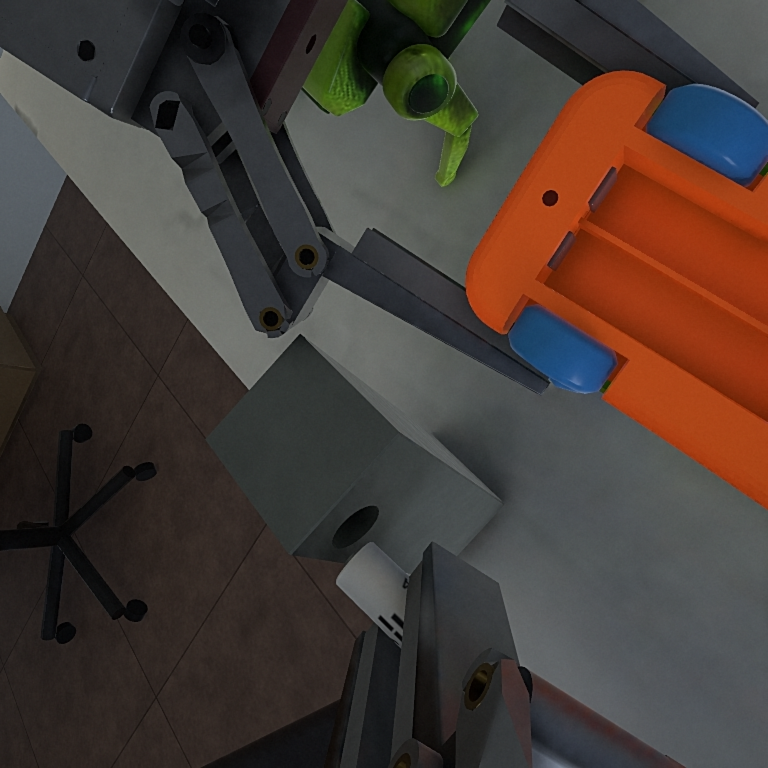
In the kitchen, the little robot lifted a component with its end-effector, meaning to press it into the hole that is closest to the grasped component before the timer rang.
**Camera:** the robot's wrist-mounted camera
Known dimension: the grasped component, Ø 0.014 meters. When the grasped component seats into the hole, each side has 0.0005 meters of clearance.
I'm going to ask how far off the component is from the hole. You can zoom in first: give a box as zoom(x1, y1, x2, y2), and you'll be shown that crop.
zoom(250, 450, 450, 650)
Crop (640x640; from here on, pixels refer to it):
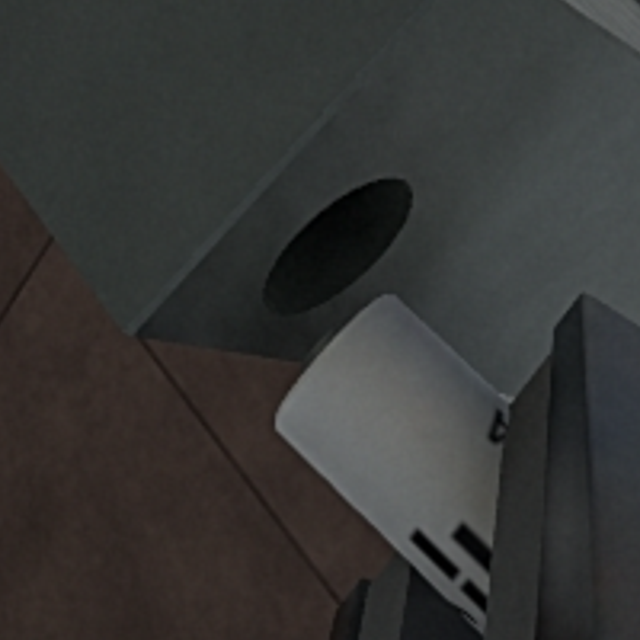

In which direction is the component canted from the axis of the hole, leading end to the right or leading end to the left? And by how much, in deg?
7.0° left

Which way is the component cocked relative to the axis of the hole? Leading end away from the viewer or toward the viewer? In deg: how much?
13.9° toward

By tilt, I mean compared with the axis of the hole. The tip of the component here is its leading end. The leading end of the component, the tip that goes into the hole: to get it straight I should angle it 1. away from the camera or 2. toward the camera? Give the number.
1

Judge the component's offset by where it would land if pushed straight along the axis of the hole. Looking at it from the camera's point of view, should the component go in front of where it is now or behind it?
front

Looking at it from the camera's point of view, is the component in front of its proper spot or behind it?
behind

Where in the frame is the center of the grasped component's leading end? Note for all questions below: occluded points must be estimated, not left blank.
[320, 346]

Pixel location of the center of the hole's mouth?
[339, 247]

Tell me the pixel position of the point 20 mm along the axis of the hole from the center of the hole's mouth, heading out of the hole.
[496, 435]

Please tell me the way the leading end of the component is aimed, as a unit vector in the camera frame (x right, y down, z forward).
[-0.74, -0.61, 0.28]

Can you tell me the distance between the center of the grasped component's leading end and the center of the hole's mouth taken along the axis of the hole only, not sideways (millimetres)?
3.6

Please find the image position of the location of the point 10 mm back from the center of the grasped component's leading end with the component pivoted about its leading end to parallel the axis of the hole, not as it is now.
[395, 440]

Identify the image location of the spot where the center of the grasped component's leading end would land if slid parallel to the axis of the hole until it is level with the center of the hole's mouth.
[294, 314]

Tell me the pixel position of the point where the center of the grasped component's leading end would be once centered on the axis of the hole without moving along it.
[365, 279]

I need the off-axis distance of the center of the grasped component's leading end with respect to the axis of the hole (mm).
7.5
